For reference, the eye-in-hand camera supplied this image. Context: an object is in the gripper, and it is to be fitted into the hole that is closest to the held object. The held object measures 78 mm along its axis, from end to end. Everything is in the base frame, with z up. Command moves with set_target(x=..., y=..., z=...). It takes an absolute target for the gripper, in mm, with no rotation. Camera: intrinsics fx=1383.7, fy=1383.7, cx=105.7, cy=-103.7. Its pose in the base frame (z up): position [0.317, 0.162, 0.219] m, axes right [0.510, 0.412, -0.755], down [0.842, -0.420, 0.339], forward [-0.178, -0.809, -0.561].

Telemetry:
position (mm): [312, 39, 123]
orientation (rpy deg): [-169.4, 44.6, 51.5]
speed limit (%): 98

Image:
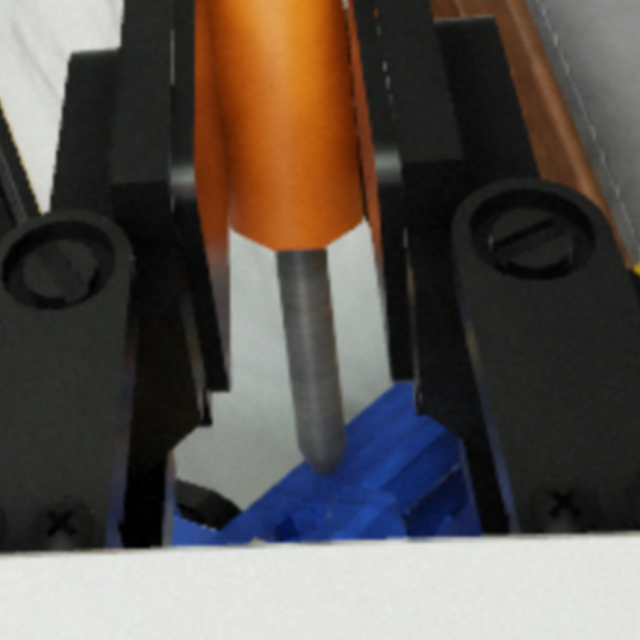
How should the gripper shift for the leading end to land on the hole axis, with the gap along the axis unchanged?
set_target(x=312, y=38, z=129)
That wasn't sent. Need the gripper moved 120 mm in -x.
set_target(x=192, y=39, z=123)
